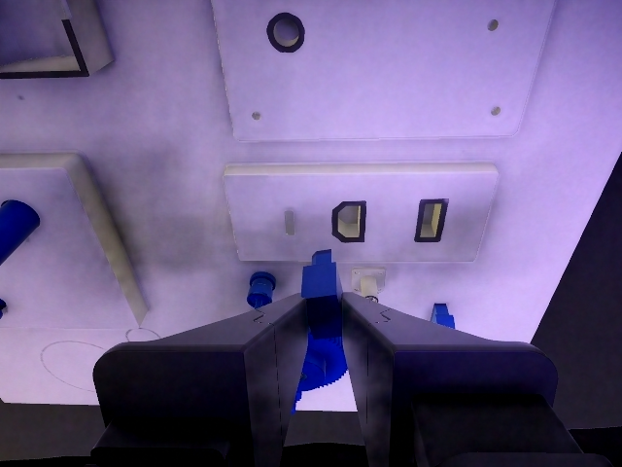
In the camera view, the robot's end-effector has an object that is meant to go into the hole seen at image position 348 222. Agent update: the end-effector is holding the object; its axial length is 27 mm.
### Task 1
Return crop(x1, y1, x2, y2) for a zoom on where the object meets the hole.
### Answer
crop(220, 170, 410, 360)
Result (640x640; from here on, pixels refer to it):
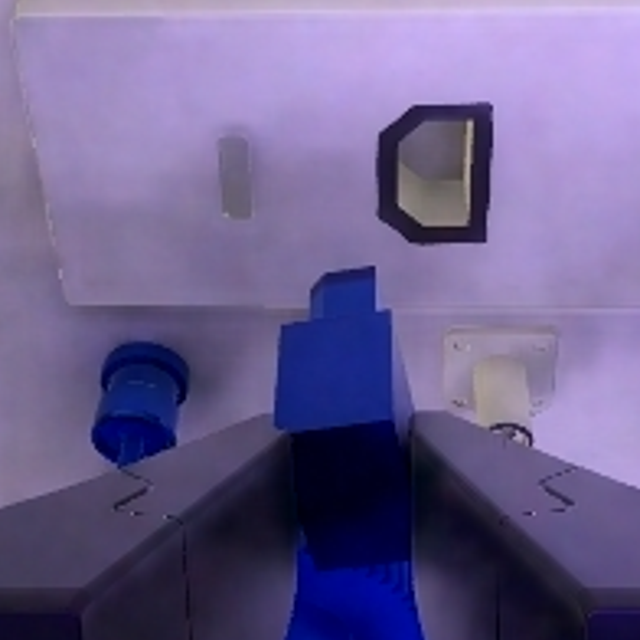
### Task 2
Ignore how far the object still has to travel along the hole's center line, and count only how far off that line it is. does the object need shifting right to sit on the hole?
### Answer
yes
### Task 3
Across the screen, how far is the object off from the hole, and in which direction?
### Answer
10.2 mm to the left
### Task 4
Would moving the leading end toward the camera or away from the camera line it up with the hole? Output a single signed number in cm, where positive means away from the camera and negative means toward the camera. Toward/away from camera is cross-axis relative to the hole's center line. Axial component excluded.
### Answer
+0.32
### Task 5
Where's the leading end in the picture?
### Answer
[354, 324]
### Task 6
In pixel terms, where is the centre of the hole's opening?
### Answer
[434, 176]
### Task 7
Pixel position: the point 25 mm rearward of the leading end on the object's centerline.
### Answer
[353, 487]
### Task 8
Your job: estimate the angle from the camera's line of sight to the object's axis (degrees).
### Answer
41.1°
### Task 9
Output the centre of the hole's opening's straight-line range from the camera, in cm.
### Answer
18.6 cm
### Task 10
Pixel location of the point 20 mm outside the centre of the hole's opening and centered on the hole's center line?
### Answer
[438, 272]
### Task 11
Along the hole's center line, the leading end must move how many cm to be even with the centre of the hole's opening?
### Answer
3.30 cm
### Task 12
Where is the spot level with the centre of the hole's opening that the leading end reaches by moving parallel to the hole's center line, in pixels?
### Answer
[359, 158]
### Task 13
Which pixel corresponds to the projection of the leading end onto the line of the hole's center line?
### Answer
[441, 344]
